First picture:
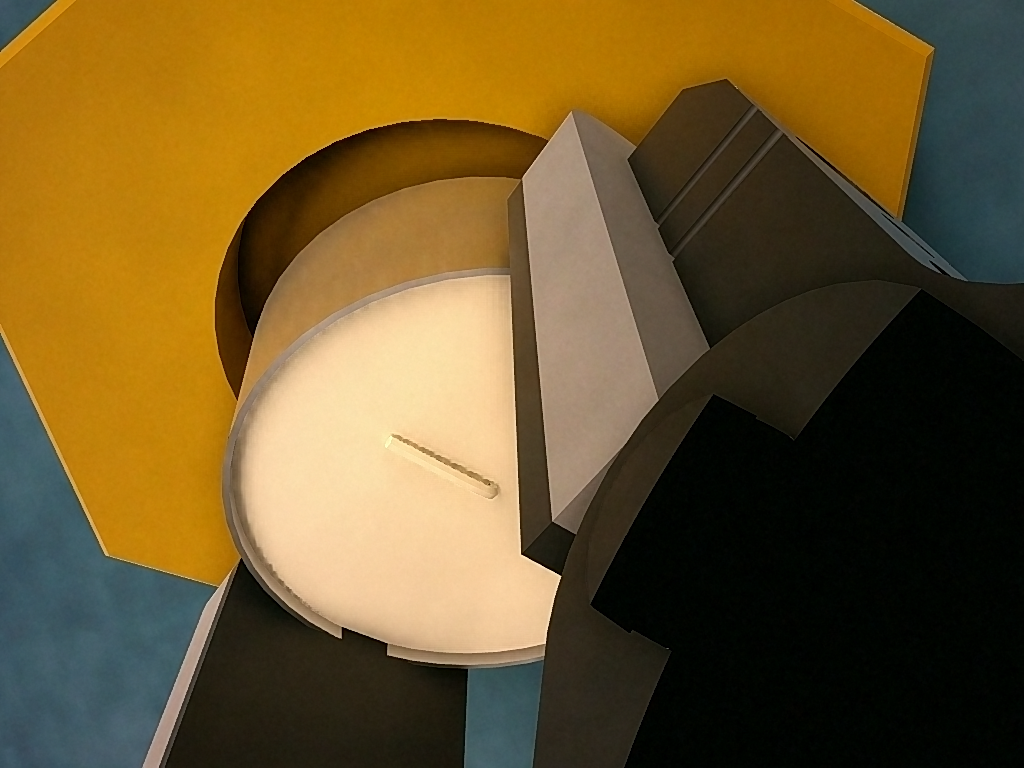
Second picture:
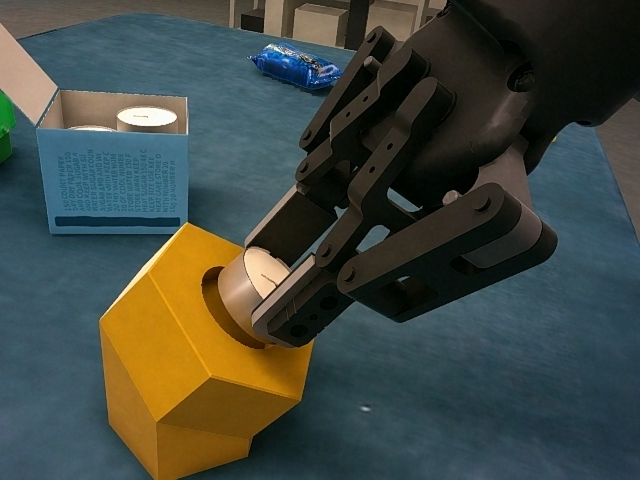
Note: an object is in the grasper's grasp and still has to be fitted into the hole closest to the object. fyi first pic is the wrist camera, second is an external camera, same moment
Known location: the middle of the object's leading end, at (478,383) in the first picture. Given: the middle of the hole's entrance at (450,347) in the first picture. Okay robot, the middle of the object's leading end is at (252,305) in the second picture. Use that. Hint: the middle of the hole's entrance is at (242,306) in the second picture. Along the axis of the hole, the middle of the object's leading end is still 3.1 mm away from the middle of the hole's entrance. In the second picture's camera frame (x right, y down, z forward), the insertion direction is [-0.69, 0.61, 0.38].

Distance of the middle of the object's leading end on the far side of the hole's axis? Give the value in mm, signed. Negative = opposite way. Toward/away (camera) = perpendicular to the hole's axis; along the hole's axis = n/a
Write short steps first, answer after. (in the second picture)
The second picture: leading end at (252,305), hole at (242,306)
The first picture: leading end at (478,383), hole at (450,347)
Let g be the gap along the axis, d the offset away from the second picture's camera, and s the offset downward in the second picture
s ≈ 2.5 mm
In the second picture it looks 3.5 mm out along the axis: 0.84 g + 0.54 d = 3.5
In the first picture it looks 2.5 mm across the axis (right is positive): 0.91 d + 0.4 s = 2.5
Solving: g = 3.1 mm, d = 1.6 mm
So: +1.6
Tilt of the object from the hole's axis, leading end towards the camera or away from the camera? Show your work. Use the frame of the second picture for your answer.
If it were straight, the object would be seen about 58° from end-on
It's seen about 62° from end-on
Its back end leans 62 - 58 = 4° away from the camera, so its leading end points towards the camera
So: towards
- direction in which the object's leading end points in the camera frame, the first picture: [-0.10, -0.57, 0.81]
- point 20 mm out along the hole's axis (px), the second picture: (274,277)
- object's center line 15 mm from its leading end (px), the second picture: (278,284)
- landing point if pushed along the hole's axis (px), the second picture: (247,309)
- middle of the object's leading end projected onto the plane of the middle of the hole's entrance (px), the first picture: (477,364)
